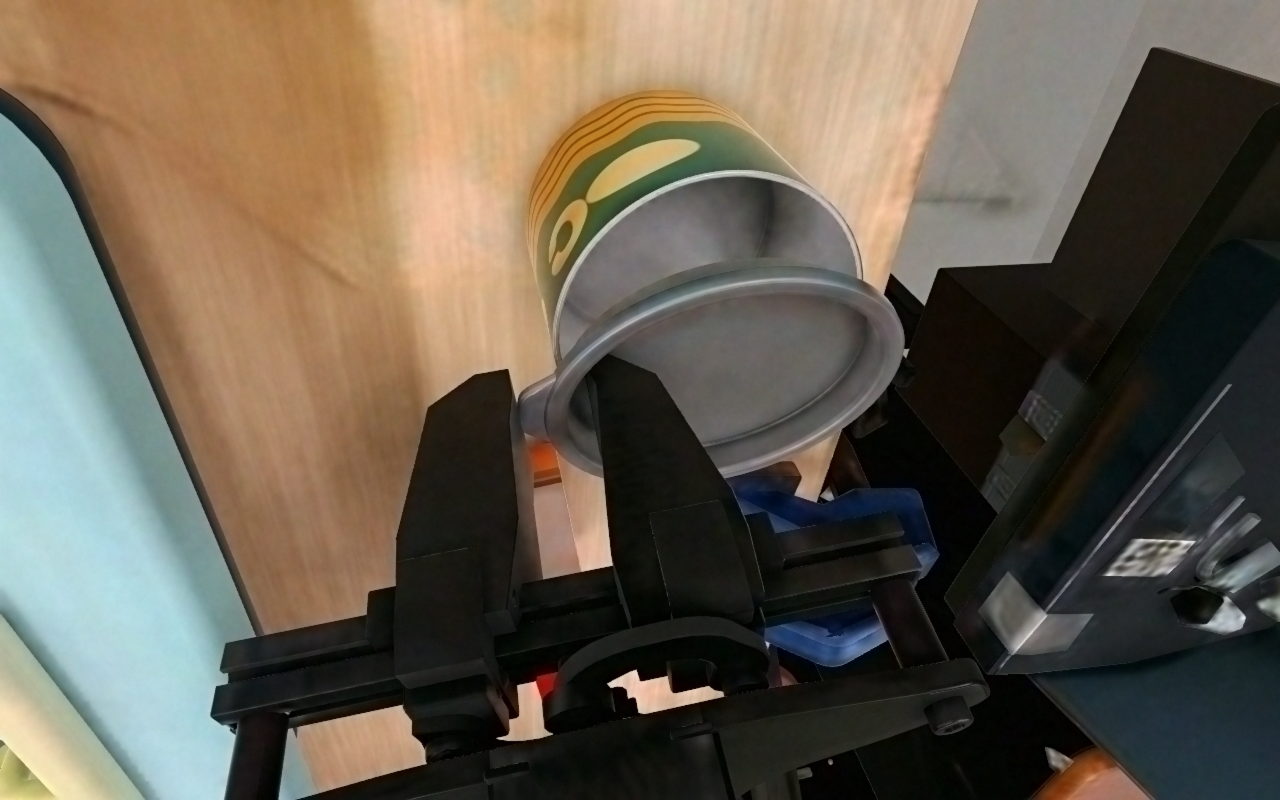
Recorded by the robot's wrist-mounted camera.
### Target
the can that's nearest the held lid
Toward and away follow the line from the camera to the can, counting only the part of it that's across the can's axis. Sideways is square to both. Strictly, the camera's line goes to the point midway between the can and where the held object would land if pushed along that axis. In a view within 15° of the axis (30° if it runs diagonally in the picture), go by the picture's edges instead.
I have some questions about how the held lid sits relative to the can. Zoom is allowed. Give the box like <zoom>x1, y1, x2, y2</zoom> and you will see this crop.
<zoom>480, 50, 1110, 680</zoom>
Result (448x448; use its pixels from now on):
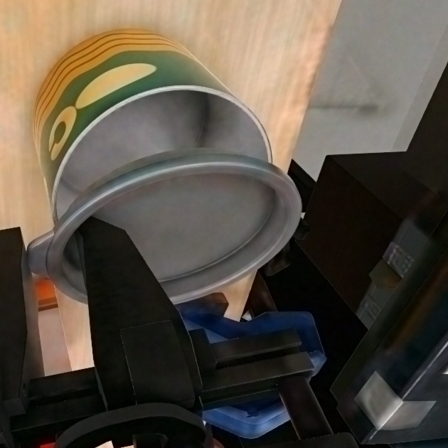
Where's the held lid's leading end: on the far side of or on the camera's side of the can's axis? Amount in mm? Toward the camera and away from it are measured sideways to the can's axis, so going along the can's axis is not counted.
0.4 mm to the far side
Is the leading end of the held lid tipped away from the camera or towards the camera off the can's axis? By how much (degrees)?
16° towards
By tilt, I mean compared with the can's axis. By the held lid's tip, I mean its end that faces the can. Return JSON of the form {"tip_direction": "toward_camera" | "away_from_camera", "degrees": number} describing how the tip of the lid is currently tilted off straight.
{"tip_direction": "toward_camera", "degrees": 16}
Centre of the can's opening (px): [165, 197]
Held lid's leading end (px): [166, 223]
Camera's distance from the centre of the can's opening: 14.7 cm
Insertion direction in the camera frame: [-0.23, -0.61, 0.76]
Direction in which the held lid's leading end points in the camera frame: [-0.19, -0.83, 0.52]
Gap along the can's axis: 9.9 mm
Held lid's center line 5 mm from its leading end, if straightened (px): [172, 234]
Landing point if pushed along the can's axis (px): [155, 203]
